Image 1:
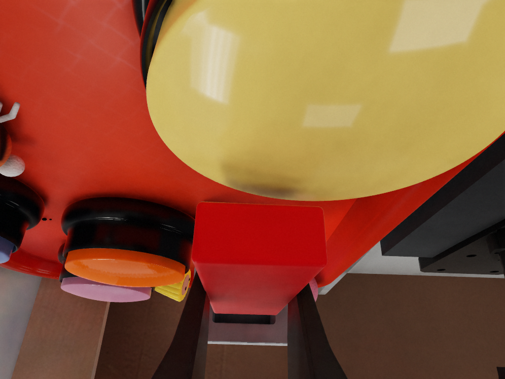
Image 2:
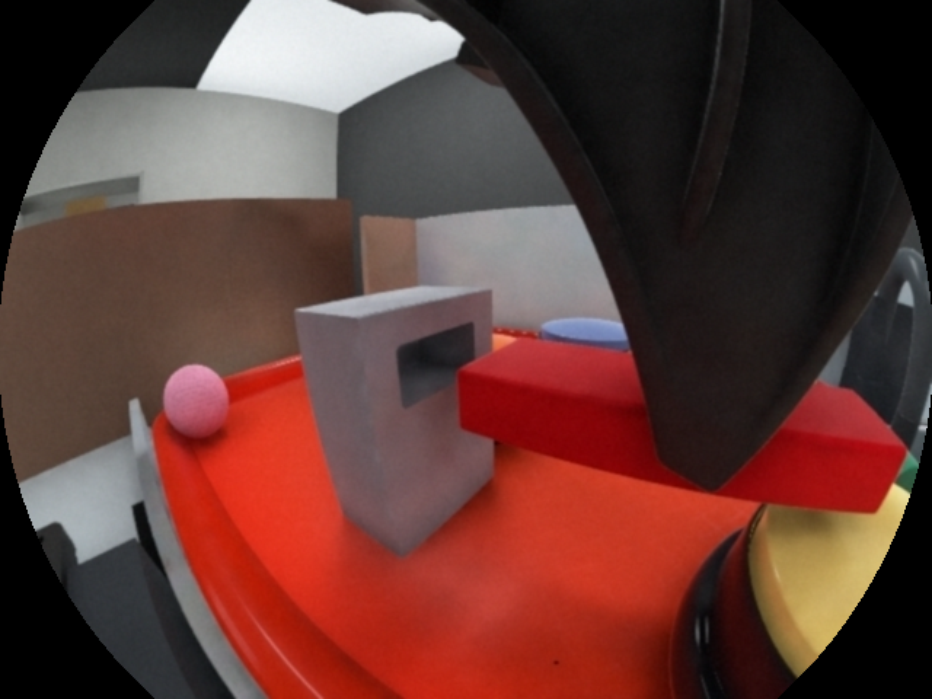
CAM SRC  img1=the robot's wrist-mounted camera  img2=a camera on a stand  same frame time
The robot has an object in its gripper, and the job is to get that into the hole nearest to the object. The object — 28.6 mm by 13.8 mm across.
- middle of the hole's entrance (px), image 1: (244, 306)
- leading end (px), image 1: (246, 298)
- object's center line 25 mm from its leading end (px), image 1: (248, 288)
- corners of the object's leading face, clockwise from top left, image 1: (215, 281), (277, 283), (278, 315), (213, 313)
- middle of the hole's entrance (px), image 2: (441, 361)
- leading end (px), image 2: (491, 378)
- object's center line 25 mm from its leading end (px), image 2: (597, 399)
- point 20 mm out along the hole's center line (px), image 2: (510, 375)
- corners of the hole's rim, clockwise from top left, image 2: (395, 346), (474, 320), (475, 371), (402, 410)
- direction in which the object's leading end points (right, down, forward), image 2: [-0.82, -0.14, 0.56]
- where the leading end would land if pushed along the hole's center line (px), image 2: (441, 367)
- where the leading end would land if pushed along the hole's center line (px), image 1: (244, 303)
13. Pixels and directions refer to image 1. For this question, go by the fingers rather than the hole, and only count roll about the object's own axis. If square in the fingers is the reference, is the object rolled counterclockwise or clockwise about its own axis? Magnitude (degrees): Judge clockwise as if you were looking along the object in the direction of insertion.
0°
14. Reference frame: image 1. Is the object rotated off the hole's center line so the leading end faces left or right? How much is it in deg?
1° right
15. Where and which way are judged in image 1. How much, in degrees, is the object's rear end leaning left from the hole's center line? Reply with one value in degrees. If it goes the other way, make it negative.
1
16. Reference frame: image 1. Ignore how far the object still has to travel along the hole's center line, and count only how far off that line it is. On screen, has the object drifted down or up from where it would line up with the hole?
Up
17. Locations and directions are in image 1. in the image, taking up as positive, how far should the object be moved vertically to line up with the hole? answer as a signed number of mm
-1.5 mm
